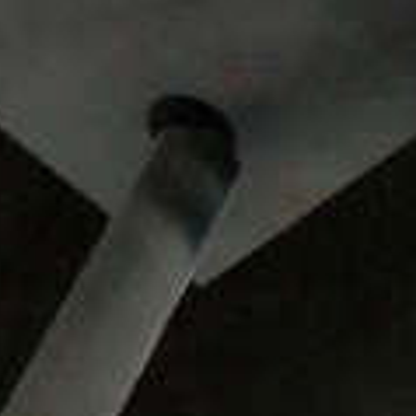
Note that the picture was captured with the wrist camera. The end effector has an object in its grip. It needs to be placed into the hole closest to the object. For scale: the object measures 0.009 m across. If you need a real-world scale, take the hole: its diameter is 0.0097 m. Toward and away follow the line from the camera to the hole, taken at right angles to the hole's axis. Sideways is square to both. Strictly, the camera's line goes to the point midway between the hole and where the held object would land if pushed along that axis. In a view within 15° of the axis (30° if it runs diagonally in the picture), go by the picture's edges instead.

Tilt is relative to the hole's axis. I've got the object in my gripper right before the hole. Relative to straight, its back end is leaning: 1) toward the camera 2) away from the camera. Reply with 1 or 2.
2
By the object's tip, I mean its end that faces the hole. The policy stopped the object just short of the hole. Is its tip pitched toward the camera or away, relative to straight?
Its tip is pitched toward the camera.
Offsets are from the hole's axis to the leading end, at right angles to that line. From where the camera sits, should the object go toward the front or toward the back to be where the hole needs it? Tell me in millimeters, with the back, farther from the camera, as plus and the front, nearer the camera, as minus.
+1.9 mm
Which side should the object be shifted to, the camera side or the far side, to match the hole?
The far side, 1.9 mm.
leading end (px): [207, 142]
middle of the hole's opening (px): [191, 131]
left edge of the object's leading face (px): [172, 123]
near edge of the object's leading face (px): [218, 123]
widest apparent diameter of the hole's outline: 98 px
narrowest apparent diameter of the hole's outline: 64 px
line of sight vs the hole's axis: 49°
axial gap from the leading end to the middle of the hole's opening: 1.9 mm
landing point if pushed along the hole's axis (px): [214, 129]
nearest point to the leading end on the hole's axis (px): [184, 144]
